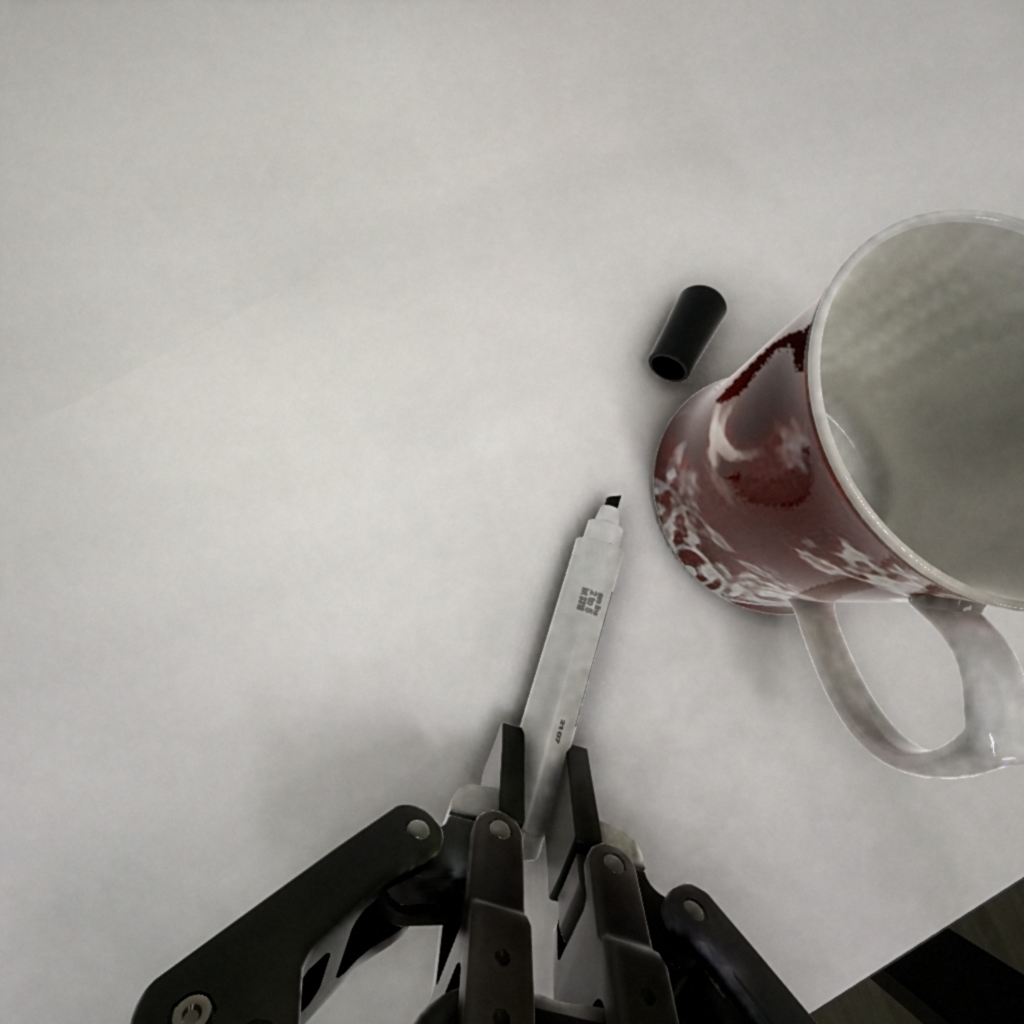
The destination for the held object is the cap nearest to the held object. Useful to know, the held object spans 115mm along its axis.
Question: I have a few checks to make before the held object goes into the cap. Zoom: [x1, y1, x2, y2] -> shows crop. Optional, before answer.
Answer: [480, 260, 780, 560]
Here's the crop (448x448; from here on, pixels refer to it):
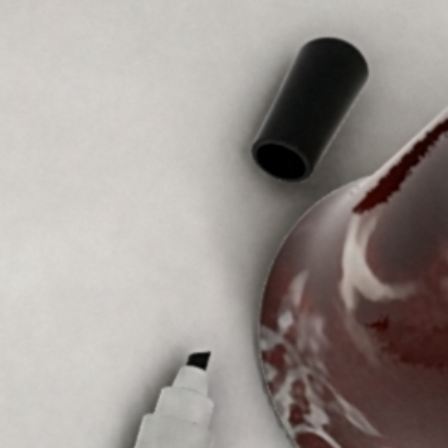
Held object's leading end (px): [203, 350]
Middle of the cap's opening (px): [281, 161]
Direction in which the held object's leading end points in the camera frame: [0.31, -0.92, 0.25]
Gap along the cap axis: 54.7 mm
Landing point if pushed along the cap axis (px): [304, 166]
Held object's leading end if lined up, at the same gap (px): [180, 341]

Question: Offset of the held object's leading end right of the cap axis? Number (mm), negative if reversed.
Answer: 5.7

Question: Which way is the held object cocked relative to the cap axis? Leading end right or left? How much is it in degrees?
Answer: 12° left

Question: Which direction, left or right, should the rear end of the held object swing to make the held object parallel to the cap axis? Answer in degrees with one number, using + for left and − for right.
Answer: 12

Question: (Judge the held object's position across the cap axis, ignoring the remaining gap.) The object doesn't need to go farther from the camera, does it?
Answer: Yes, it does.

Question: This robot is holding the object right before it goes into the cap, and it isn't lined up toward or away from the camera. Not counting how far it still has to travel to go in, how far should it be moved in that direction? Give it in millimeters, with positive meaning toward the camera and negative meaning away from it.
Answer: -2.4 mm
